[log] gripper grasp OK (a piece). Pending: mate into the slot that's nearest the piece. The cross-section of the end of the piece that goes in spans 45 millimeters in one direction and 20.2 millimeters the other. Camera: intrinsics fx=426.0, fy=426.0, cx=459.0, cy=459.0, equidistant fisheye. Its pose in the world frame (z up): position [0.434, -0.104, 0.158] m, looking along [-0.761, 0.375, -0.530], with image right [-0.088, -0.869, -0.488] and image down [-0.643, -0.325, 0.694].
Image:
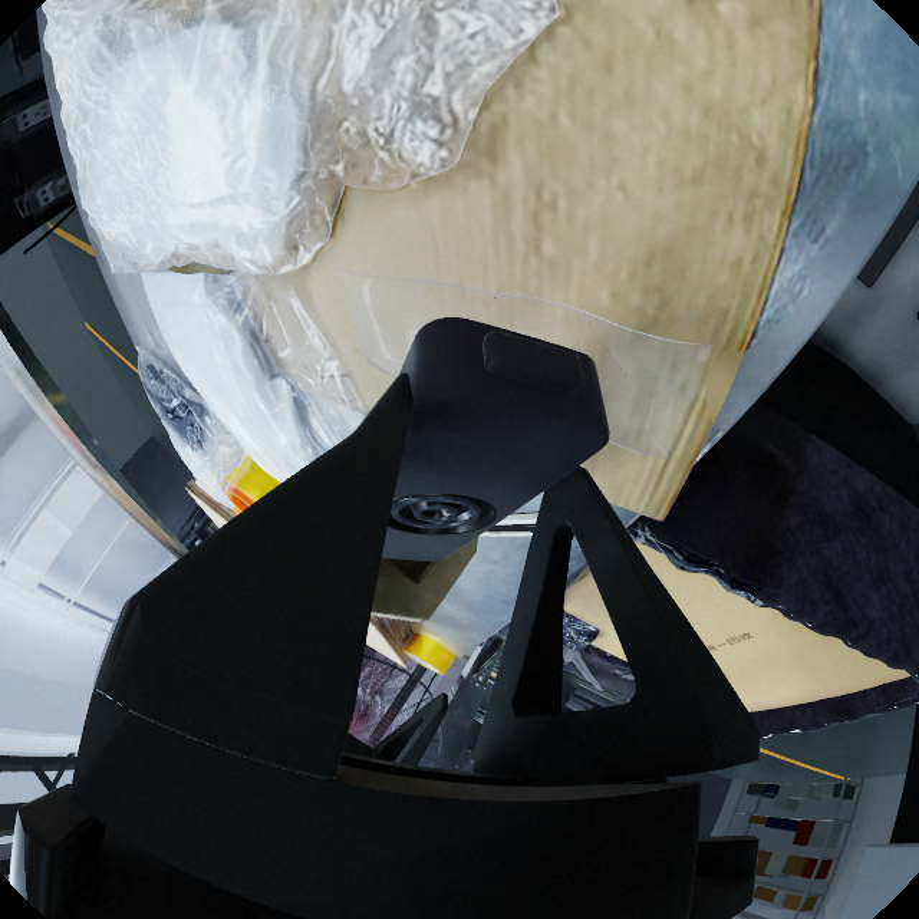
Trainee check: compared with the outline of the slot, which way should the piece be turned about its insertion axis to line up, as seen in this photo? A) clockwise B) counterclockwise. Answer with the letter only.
A

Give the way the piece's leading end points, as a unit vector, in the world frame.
[-0.87, 0.49, 0.01]

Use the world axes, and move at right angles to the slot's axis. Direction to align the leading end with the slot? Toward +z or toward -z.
-z

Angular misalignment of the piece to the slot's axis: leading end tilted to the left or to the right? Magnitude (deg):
0 degrees

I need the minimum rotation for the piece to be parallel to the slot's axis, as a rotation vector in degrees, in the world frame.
[0, -1, -1]

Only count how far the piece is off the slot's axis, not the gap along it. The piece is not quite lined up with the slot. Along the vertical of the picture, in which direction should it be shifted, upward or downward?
Upward

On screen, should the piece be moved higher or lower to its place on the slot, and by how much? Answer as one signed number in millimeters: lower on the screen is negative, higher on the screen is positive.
+3 mm

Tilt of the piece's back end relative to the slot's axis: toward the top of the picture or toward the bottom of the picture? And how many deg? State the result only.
up, 1 degree

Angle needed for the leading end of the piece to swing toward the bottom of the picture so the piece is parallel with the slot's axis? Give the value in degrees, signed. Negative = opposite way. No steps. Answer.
-1

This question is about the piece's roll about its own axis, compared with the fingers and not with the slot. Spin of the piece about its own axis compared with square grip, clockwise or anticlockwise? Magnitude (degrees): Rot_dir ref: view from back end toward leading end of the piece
anticlockwise, 14 degrees
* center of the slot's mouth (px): x=393, y=536
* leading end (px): x=393, y=537
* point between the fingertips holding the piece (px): x=488, y=437
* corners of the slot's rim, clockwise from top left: x=369, y=487, x=445, y=550, x=418, y=586, x=339, y=520
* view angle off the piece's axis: 19 degrees
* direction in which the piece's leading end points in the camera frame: [-0.36, 0.41, 0.84]
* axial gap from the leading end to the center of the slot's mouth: 0.7 cm
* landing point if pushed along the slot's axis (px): x=389, y=541
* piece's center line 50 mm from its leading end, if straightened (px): x=425, y=504
